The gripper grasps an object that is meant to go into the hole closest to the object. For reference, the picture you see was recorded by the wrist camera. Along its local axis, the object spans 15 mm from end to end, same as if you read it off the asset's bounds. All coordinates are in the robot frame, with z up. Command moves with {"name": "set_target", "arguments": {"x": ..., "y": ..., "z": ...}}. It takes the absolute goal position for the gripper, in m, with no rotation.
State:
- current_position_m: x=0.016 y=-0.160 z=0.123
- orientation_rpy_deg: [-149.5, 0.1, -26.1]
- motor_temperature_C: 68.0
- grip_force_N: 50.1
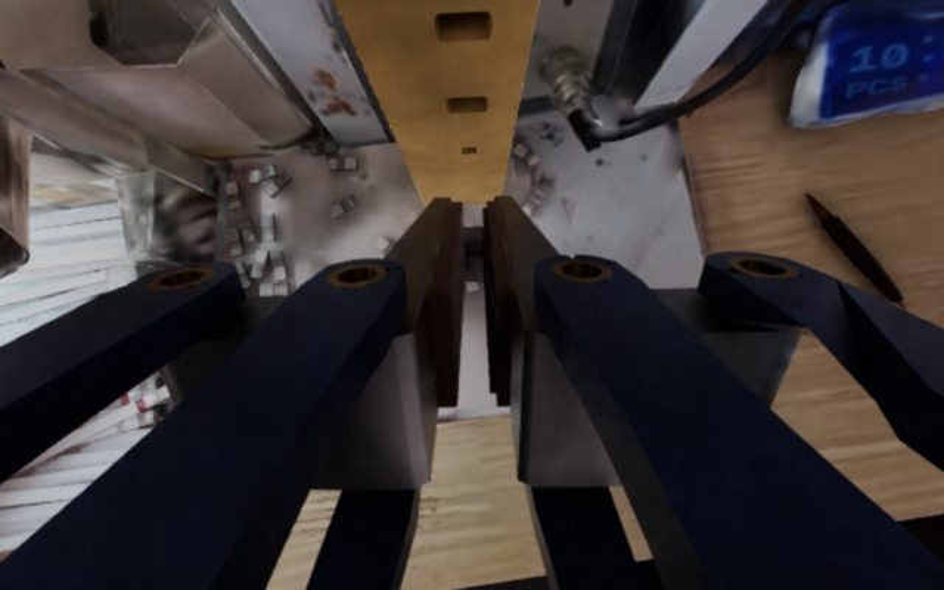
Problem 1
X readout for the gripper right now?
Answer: 0.016 m
